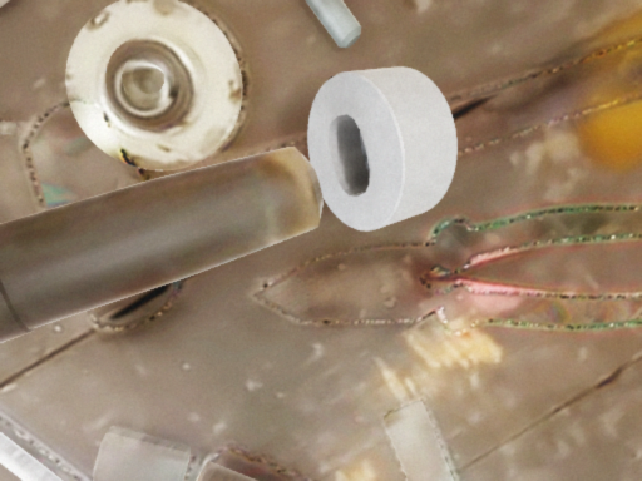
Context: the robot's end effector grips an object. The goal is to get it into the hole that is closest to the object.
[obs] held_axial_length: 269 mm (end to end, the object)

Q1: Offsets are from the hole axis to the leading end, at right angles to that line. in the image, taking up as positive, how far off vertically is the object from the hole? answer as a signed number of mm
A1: -5 mm
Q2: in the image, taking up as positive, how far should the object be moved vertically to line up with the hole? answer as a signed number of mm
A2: +5 mm
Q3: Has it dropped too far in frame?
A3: Yes
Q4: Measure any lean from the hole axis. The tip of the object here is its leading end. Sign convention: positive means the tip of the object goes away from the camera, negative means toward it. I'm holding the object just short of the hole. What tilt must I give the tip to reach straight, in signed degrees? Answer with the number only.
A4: 4.2
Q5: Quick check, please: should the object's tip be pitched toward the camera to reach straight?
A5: No
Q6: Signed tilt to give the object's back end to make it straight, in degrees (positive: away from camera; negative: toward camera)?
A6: -4.2°
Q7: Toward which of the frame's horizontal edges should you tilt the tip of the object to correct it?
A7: Toward the bottom edge
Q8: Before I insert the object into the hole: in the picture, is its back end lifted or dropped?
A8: Dropped
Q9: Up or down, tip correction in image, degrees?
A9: Down 1.8°
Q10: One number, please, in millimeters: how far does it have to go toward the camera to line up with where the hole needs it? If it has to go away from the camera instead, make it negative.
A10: -4 mm
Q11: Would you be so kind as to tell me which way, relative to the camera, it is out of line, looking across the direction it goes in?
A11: Toward the camera
